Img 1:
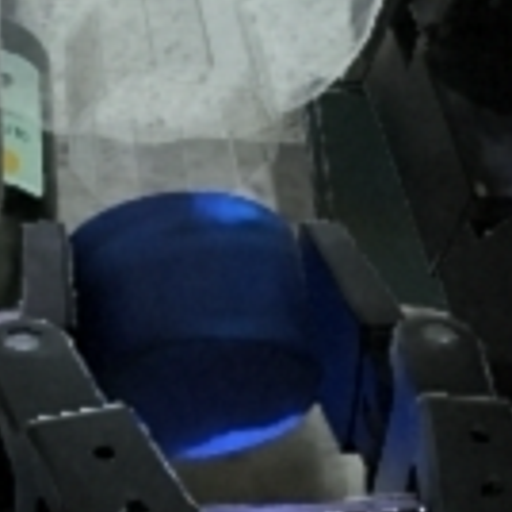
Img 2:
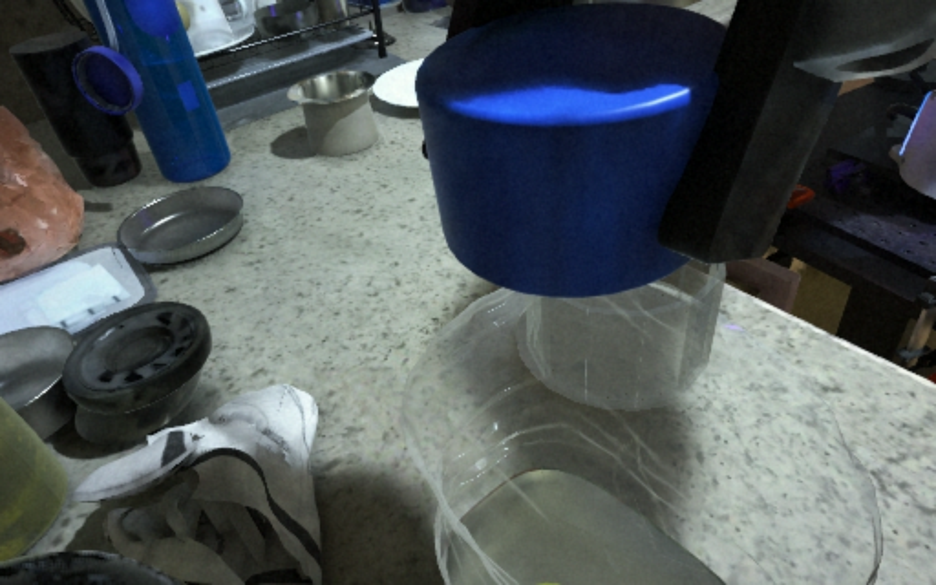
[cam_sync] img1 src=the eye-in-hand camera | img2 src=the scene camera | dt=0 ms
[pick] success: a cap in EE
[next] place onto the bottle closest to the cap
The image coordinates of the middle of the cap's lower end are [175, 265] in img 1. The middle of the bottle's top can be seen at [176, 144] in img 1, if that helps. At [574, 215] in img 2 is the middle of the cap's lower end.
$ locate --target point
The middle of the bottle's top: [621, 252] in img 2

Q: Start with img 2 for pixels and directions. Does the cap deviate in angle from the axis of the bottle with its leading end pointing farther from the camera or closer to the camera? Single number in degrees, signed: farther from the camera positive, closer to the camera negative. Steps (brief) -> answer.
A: If it were straight, the cap would be seen about 58° from end-on
It's seen about 57° from end-on
Its rear end leans 58 - 57 = 1° closer to the camera, so its leading end points farther from the camera
Answer: 1
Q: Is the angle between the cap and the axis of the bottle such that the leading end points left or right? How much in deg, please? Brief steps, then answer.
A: Leading end at [574, 215]
20 mm back along its center line: [570, 94]
If it were straight, that would be at [575, 92]
The difference has a component of 4.6 px left
At about 7.32 px/mm, that's 4.6 / 7.32 = 0.6 mm
Its rear end leans asin(0.6 / 20) = 2° that way, so its leading end points right
Answer: Right, 2 degrees
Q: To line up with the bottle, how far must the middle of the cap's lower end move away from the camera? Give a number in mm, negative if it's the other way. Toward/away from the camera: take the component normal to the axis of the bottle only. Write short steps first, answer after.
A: Img 2: leading end at [574, 215], bottle at [621, 252]
Img 1: leading end at [175, 265], bottle at [176, 144]
Let g be the gap along the axis, d the offset away from img 2's camera, and s the offset to the right in img 2
s ≈ -8.2 mm
In img 2 it looks 5.5 mm out along the axis: 0.82 g + 0.57 d + 0.02 s = 5.5
In img 1 it looks 19.8 mm out along the axis: 0.73 g - 0.63 d - 0.26 s = 19.8
Solving: g = 14.6 mm, d = -11.1 mm
Answer: 11.1
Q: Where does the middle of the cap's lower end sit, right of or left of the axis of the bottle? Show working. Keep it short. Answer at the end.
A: Leading end at [574, 215], bottle at [621, 252]
Gap along the axis ≈ 14.6 mm
Pushed straight on, it lands at [573, 287]
Its miss has a component of 46.7 px left
Scale that way ≈ 5.7 px/mm
Offset = 46.7 / 5.7 = 8.2 mm
Answer: Left
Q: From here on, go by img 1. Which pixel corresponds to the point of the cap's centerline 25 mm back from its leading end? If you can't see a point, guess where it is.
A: [190, 398]
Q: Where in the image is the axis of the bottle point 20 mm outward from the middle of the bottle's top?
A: [191, 239]
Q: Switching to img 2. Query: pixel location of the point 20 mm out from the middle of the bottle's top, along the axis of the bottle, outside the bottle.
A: [628, 152]
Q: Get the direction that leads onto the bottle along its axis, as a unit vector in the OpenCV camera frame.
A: [0.10, 0.78, 0.62]
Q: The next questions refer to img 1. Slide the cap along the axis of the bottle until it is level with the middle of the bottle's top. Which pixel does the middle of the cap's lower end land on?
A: [166, 198]
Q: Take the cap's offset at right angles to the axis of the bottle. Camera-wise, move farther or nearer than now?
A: Nearer
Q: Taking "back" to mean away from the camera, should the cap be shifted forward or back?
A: forward
